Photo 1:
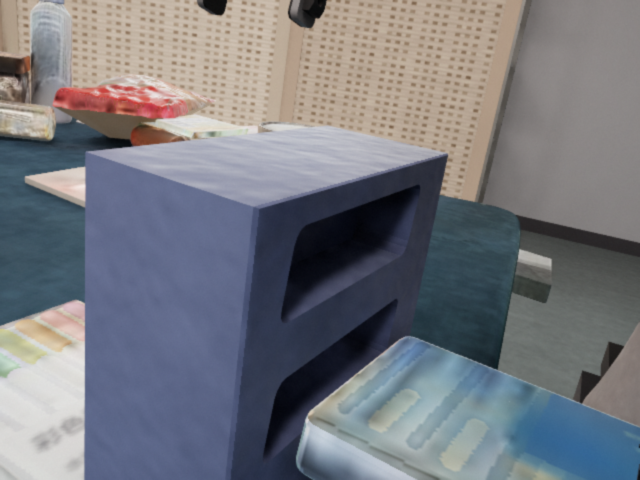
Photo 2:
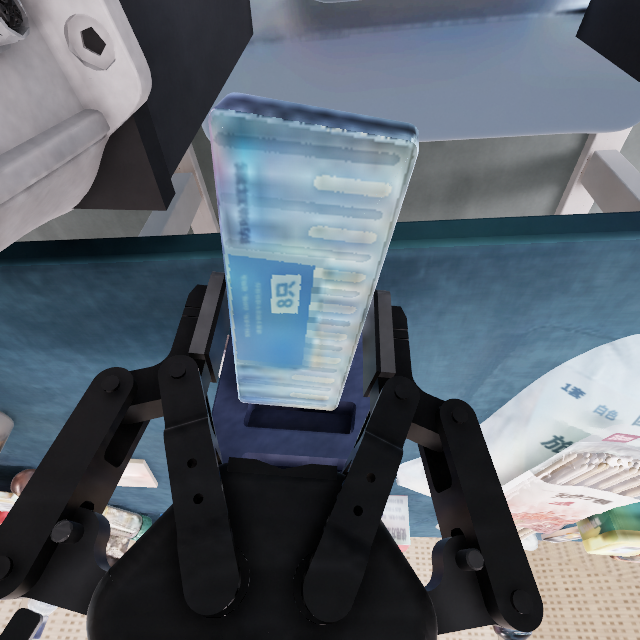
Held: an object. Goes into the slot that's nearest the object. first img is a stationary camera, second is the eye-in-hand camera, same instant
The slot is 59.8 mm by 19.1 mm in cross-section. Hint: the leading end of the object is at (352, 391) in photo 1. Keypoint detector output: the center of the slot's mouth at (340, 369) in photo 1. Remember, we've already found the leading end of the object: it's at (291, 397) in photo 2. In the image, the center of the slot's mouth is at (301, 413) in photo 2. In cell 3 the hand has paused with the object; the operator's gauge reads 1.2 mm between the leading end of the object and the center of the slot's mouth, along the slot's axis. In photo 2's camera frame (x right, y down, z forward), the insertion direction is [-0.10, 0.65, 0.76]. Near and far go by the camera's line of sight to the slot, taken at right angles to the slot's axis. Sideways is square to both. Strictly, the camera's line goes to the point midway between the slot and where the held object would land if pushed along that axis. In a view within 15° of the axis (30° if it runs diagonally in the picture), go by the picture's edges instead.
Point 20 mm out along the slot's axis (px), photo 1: (417, 403)
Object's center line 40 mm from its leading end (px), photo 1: (508, 465)
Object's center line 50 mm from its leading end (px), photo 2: (297, 342)
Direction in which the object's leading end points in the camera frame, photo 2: [-0.11, 0.65, 0.75]
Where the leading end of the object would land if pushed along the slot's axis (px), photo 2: (290, 398)
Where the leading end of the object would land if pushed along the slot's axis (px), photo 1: (348, 389)
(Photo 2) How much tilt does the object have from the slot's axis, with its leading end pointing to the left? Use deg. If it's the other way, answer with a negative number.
1
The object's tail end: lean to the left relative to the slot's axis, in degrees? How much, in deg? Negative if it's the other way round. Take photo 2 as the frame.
-1
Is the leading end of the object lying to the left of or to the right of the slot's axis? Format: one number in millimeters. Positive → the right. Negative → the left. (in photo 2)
-7
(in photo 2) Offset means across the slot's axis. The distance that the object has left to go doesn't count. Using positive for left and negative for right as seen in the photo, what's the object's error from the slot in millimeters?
+7 mm
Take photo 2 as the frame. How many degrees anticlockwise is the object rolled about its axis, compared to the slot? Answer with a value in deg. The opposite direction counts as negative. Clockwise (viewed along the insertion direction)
0
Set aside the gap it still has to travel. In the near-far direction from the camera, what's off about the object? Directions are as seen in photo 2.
It's too far from the camera.
